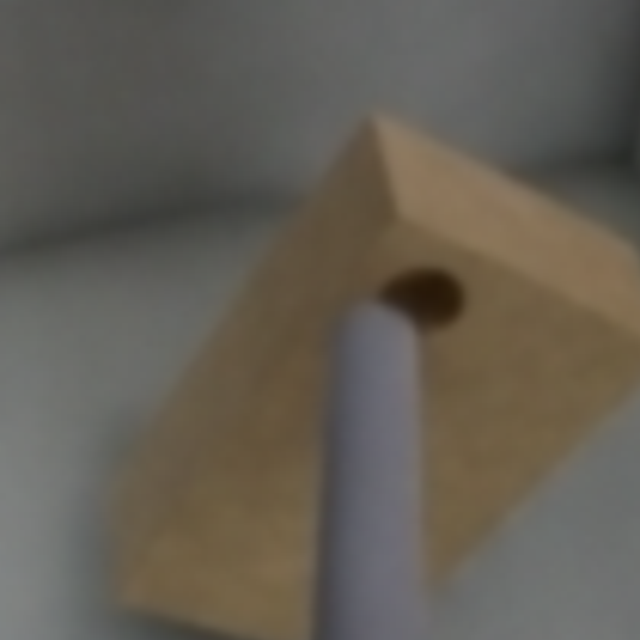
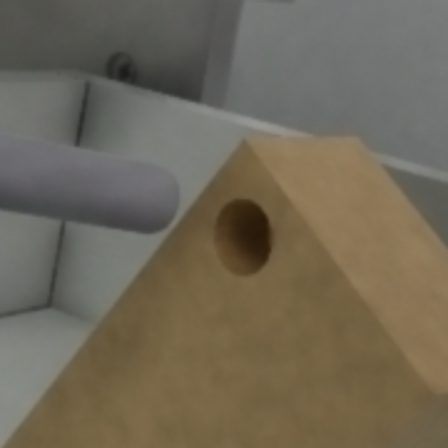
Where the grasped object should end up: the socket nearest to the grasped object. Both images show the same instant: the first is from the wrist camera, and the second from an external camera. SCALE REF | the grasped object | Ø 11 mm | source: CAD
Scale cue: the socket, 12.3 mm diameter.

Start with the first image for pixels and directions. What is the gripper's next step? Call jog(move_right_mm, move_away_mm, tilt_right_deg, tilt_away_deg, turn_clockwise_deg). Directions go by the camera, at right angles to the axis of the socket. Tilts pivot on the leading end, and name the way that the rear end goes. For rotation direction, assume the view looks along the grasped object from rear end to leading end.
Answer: jog(7.2, 5.5, 6, 9, 0)
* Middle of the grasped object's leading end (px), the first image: (373, 331)
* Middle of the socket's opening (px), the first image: (421, 302)
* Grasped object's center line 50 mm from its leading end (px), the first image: (368, 569)
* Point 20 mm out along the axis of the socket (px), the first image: (442, 391)
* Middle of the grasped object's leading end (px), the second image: (161, 201)
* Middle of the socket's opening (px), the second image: (242, 237)
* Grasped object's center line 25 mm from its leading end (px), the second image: (32, 177)
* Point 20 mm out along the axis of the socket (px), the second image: (153, 242)
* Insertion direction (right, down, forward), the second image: [0.76, -0.01, 0.65]
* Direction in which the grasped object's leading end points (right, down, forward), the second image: [0.80, 0.15, 0.58]
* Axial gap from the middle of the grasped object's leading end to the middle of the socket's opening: 11.2 mm
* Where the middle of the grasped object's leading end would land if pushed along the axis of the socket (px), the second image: (210, 199)
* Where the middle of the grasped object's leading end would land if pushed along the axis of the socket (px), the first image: (363, 283)

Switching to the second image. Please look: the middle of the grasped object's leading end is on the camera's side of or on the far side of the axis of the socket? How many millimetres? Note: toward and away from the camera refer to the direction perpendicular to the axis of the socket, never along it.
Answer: Far side, 6.4 mm

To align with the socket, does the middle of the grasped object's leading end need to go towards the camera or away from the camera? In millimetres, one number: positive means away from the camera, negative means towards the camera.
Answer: -6.4
